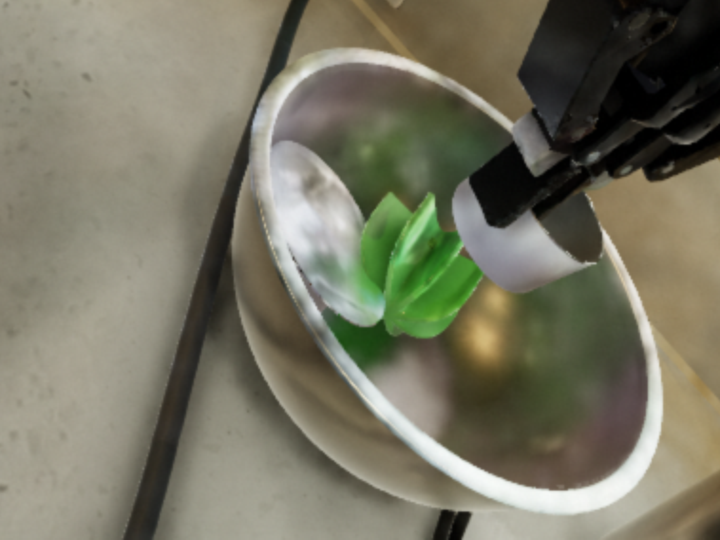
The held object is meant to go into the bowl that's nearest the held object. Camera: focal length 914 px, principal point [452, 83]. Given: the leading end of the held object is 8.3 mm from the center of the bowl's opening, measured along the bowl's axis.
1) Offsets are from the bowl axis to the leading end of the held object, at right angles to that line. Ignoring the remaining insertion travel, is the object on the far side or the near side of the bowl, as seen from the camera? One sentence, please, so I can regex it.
It is on the near side.
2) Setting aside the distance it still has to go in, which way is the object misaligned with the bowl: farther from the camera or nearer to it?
Nearer
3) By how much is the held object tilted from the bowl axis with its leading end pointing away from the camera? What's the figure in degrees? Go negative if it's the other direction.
-4
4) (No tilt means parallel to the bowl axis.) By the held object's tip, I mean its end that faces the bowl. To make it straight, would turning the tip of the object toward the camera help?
No
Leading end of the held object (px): [492, 237]
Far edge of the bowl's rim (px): [560, 179]
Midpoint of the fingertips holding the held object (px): [495, 209]
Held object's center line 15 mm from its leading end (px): [523, 218]
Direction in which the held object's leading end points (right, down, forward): [-0.74, 0.54, 0.41]
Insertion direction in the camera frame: [-0.64, 0.62, 0.45]
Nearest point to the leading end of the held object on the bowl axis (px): [493, 234]
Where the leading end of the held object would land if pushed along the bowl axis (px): [477, 249]
